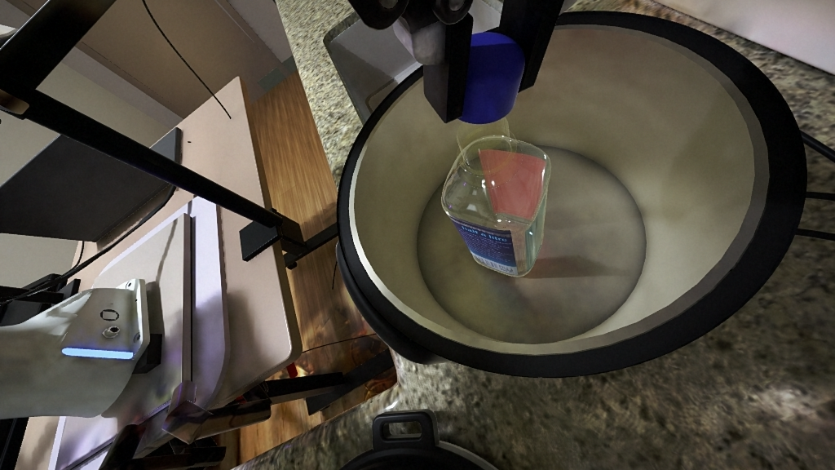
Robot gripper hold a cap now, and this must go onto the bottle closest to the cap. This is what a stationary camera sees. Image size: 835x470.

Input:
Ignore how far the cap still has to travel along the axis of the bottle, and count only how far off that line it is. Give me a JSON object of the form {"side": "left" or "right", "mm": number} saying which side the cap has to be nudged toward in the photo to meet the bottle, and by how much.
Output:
{"side": "left", "mm": 2}
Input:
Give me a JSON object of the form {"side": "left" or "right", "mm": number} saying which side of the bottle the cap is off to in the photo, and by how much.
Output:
{"side": "right", "mm": 2}
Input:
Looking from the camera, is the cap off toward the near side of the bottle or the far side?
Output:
Far side
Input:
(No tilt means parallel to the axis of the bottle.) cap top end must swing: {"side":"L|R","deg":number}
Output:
{"side":"L","deg":16}
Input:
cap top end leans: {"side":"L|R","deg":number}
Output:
{"side":"R","deg":16}
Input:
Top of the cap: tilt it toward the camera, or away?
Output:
Away
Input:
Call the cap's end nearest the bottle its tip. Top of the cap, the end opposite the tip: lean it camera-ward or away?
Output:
Away
